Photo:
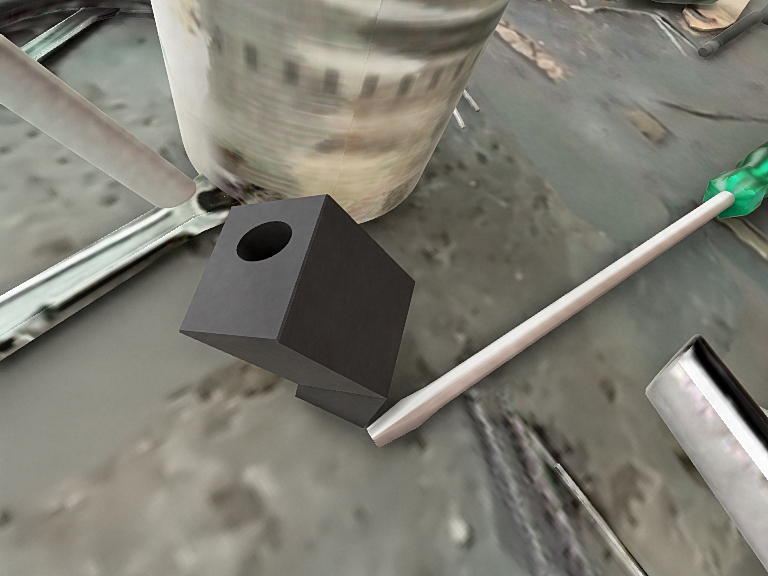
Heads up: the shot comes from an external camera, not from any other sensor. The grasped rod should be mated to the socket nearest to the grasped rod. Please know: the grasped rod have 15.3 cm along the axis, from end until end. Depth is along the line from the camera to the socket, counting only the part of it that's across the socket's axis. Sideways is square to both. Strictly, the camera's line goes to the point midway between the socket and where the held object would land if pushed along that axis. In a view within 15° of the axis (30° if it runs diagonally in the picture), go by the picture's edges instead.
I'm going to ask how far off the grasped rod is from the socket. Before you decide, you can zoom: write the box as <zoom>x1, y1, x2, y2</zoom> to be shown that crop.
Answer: <zoom>0, 0, 400, 400</zoom>
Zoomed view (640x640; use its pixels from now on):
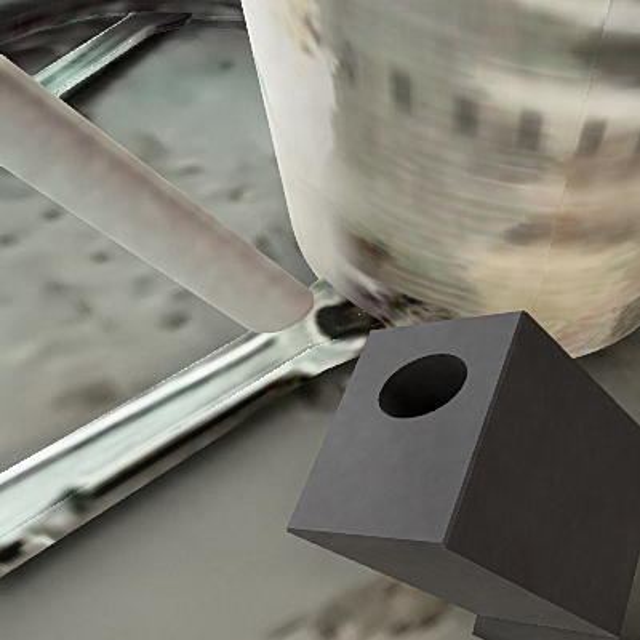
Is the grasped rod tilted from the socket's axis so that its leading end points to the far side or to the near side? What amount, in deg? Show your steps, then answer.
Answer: If it were straight, the grasped rod would be seen about 66° from end-on
It's seen about 66° from end-on
Its back end leans 66 - 66 = 0°
Final answer: 0 degrees
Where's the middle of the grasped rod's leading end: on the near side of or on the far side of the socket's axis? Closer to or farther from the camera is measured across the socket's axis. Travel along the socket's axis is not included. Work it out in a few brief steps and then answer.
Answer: Leading end at x=284, y=314, socket at x=421, y=385
Gap along the axis ≈ 21.0 mm
Pushed straight in, it lands at x=403, y=397
Its miss has a component of 7.5 px to the far side
Scale that way ≈ 4.02 px/mm
Offset = 7.5 / 4.02 = 1.9 mm
Final answer: far side
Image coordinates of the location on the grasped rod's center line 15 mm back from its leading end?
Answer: x=171, y=233
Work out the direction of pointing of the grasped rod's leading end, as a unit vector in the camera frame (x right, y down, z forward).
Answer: [0.49, 0.44, 0.75]
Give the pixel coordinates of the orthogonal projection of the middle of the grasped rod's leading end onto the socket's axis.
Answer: x=304, y=299
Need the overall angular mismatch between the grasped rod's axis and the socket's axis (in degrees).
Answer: 1
